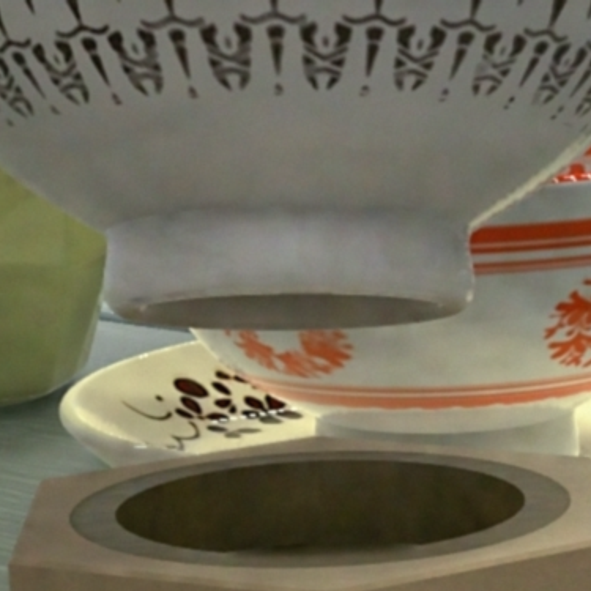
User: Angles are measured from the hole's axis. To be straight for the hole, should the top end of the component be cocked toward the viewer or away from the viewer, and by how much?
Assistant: Toward the viewer, 15.5°

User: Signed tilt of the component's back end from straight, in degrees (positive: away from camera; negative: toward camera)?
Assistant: +15.5°

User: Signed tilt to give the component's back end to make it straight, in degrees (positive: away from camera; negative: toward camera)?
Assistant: -15.5°

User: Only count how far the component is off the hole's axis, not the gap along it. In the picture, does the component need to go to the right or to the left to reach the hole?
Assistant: It needs to go to the right.

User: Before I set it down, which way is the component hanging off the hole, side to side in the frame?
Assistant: Left

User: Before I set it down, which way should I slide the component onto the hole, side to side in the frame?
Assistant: Right

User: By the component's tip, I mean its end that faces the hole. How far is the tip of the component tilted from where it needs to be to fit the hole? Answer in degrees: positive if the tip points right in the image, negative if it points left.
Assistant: -1.6°

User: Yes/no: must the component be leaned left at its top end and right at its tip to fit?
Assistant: yes
